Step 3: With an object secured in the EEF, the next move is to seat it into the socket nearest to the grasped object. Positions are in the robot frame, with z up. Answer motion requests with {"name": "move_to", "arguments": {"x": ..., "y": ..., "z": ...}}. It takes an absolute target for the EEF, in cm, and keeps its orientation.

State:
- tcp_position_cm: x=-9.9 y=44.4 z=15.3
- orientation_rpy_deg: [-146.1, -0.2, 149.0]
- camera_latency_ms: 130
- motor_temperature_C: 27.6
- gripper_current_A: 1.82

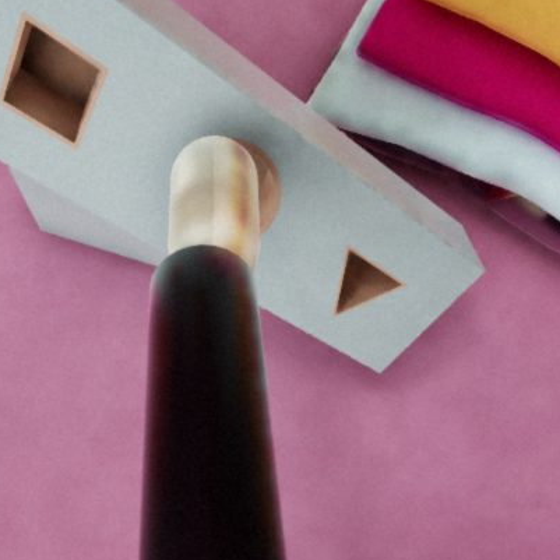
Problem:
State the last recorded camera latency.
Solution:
130 ms
